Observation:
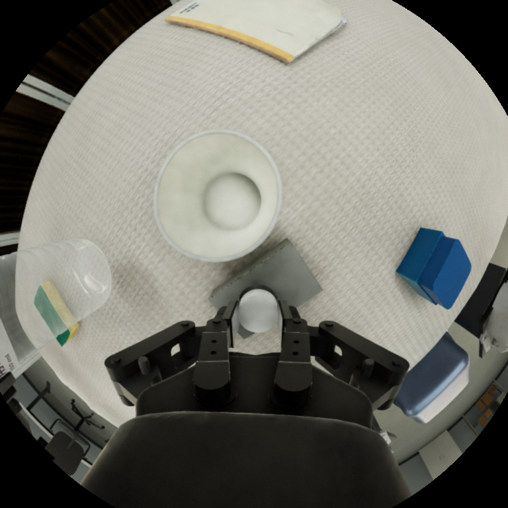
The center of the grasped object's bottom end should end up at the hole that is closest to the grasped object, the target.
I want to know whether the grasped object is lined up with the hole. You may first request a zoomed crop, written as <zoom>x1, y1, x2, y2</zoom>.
<zoom>210, 240, 310, 340</zoom>
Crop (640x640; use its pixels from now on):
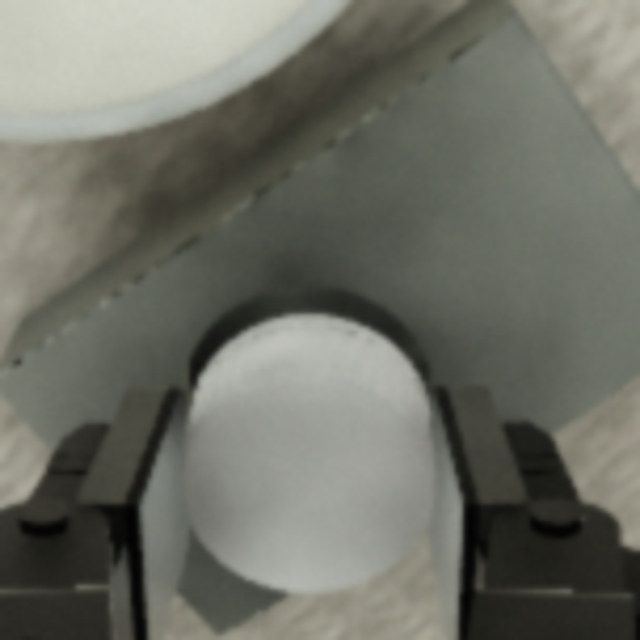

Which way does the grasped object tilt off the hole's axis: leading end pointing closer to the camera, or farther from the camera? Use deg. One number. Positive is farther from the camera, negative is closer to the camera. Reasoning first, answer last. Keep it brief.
If it were straight, the grasped object would be seen about 27° from end-on
It's seen about 26° from end-on
Its back end leans 27 - 26 = 1° closer to the camera, so its leading end points farther from the camera
So: +1

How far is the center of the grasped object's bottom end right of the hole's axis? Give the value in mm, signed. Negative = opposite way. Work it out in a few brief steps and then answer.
Leading end at (310, 425), hole at (308, 403)
Gap along the axis ≈ 7.0 mm
Pushed straight in, it lands at (310, 402)
Its miss has a component of 2.0 px right
Scale that way ≈ 7.25 px/mm
Offset = 2.0 / 7.25 = 0.3 mm
So: +0.3

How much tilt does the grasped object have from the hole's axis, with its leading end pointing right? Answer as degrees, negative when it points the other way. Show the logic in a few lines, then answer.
Leading end at (310, 425)
10 mm back along its center line: (308, 460)
If it were straight, that would be at (310, 462)
The difference has a component of 1.8 px left
At about 7.96 px/mm, that's 1.8 / 7.96 = 0.2 mm
Its back end leans asin(0.2 / 10) = 1° that way, so its leading end points right
So: +1

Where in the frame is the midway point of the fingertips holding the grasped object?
(307, 479)

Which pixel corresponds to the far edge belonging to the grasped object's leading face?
(310, 529)

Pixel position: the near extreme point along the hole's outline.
(307, 285)

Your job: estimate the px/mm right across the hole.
7.2
